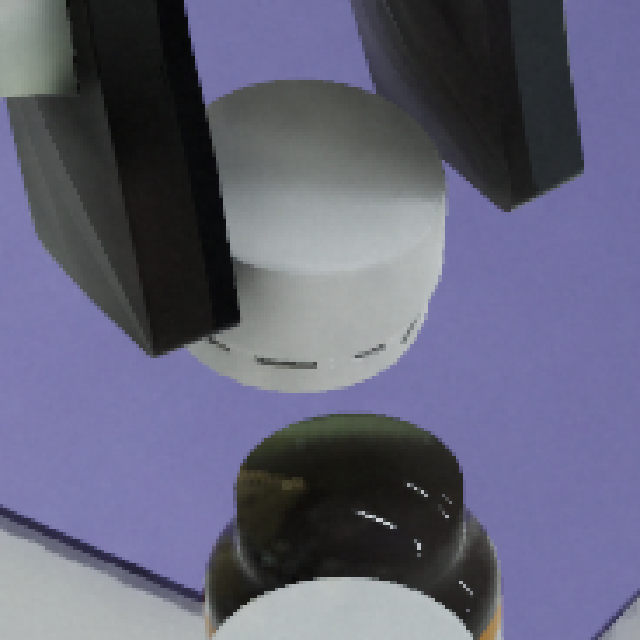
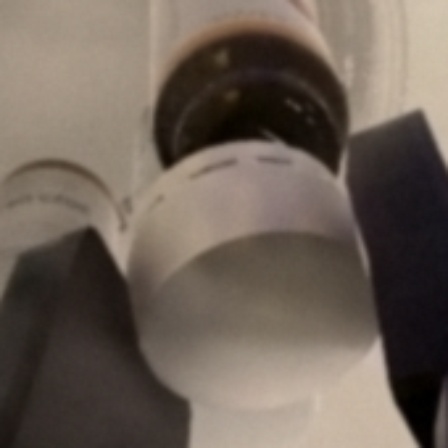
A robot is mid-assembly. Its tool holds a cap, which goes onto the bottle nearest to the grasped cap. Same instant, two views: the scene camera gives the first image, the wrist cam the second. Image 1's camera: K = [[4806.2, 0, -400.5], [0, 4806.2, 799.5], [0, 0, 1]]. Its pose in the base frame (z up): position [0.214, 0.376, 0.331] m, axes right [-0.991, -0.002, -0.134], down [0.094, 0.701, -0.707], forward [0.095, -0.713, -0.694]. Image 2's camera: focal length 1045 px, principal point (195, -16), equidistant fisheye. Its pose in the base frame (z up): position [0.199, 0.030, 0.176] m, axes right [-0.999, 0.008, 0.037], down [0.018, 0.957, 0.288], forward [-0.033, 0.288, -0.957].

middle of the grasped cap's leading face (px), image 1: (293, 296)
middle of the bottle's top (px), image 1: (348, 486)
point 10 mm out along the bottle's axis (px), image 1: (345, 391)
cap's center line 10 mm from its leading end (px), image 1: (302, 205)
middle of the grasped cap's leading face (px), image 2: (240, 231)
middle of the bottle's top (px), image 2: (259, 163)
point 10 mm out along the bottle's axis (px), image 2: (268, 207)
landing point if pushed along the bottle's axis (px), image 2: (227, 147)
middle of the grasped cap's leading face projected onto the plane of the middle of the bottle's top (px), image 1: (301, 473)
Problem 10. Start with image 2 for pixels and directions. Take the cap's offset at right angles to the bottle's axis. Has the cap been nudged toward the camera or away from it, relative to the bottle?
Toward it
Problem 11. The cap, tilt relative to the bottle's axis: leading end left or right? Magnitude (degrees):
left, 4°
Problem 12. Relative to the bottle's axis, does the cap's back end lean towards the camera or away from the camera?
away
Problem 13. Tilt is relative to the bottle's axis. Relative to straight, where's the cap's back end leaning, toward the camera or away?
It's leaning away from the camera.
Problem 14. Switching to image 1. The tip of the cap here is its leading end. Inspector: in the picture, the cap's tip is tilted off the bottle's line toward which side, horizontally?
Left
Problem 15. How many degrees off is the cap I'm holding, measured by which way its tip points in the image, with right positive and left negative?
-6°
